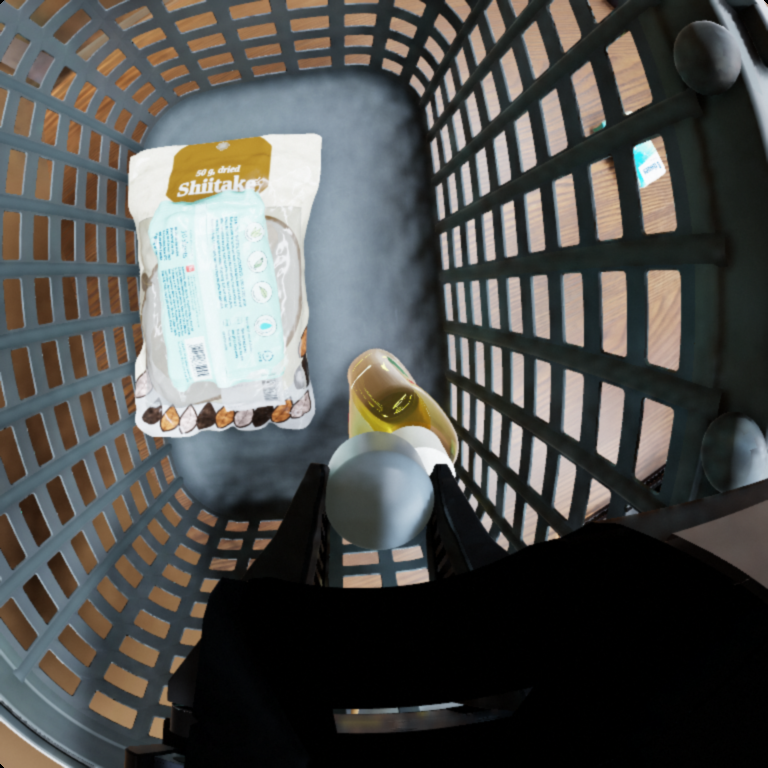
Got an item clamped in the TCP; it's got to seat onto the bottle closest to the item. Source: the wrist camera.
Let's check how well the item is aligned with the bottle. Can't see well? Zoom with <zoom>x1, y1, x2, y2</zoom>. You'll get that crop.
<zoom>250, 330, 520, 600</zoom>
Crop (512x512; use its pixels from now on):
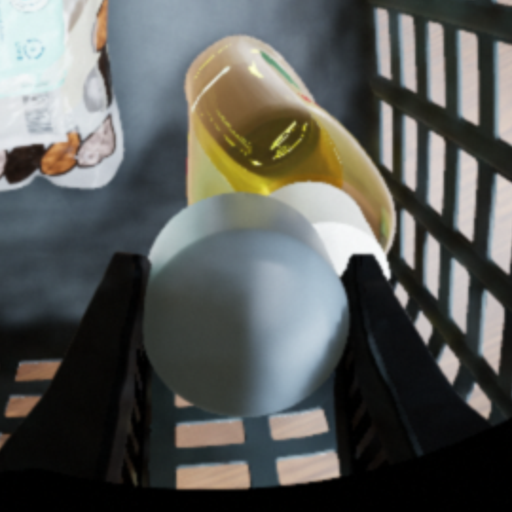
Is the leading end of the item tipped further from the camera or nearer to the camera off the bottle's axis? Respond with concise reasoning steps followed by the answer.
Leading end at (238, 280)
20 mm back along its center line: (246, 328)
If it were straight, that would be at (246, 337)
The difference has a component of 9.0 px nearer to the camera
At about 5.31 px/mm, that's 9.0 / 5.31 = 1.7 mm
Its tail end leans asin(1.7 / 20) = 5° that way, so its leading end points further from the camera
=> further
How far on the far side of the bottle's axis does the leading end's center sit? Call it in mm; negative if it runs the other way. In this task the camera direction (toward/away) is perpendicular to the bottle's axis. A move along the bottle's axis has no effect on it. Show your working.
Leading end at (238, 280), bottle at (323, 288)
Gap along the axis ≈ 7.0 mm
Pushed straight on, it lands at (236, 263)
Its miss has a component of 45.6 px nearer to the camera
Scale that way ≈ 4.47 px/mm
Offset = 45.6 / 4.47 = 10.2 mm
=> -10.2
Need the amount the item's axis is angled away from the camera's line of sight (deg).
23 deg
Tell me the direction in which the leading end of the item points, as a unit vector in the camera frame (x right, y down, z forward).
[-0.08, -0.14, 0.99]
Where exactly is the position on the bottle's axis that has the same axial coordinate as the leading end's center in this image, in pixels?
(329, 305)
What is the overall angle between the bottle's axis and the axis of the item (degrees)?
5 deg
